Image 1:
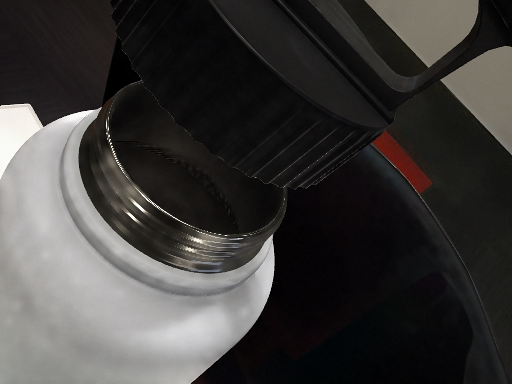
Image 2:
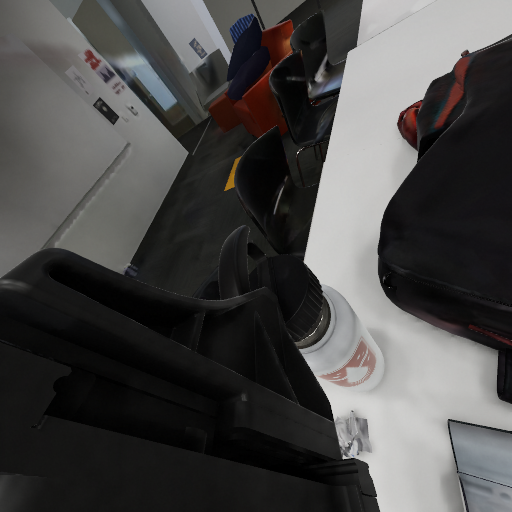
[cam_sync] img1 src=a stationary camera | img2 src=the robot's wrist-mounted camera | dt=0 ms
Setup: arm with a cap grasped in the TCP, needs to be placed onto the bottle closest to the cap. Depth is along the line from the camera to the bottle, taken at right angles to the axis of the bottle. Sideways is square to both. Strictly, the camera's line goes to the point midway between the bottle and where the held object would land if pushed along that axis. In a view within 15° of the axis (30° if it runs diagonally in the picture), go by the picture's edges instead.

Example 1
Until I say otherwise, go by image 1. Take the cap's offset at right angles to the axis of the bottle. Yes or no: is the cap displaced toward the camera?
Yes
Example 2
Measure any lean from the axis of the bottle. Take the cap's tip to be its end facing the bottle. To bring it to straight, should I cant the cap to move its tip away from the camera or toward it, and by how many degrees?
Tip away from the camera, 5.1°
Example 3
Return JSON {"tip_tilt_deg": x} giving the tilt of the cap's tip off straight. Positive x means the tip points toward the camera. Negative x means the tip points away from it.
{"tip_tilt_deg": 5.1}
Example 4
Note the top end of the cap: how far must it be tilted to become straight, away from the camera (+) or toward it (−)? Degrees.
-5.1°
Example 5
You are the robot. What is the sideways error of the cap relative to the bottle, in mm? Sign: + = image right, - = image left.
-5.9 mm
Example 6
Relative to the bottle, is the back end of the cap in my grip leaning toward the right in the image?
Yes
